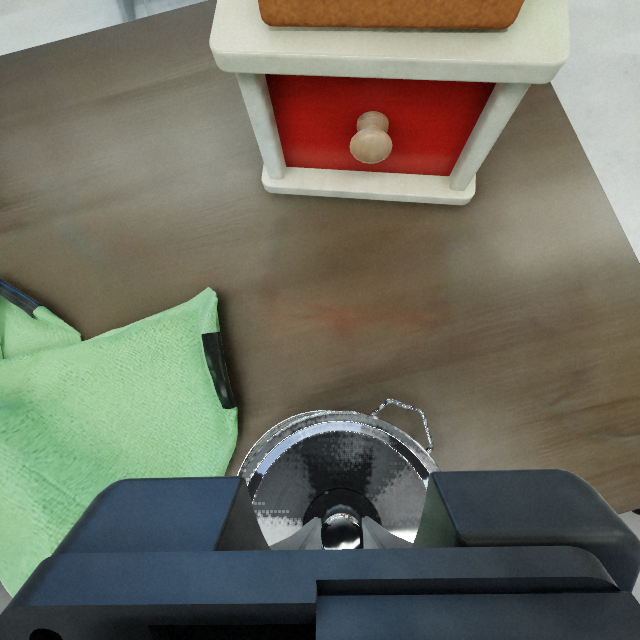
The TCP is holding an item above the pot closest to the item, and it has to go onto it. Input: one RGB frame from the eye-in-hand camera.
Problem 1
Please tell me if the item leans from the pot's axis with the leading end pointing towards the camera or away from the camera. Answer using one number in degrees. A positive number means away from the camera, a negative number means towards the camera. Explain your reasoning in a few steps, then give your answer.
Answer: If it were straight, the item would be seen about 19° from end-on
It's seen about 13° from end-on
Its rear end leans 19 - 13 = 6° towards the camera, so its leading end points away from the camera
So: 6

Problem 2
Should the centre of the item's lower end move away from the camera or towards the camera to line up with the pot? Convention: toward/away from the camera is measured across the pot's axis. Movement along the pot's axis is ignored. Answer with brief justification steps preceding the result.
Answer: Leading end at (341, 530), pot at (325, 508)
Gap along the axis ≈ 34.4 mm
Pushed straight on, it lands at (341, 505)
Its miss has a component of 4.2 px towards the camera
Scale that way ≈ 2.1 px/mm
Offset = 4.2 / 2.1 = 2.0 mm
So: Away
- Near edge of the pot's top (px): (330, 409)
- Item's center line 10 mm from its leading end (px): (342, 537)
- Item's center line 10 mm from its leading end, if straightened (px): (342, 540)
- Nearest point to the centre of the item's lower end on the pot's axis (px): (322, 534)
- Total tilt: 6°
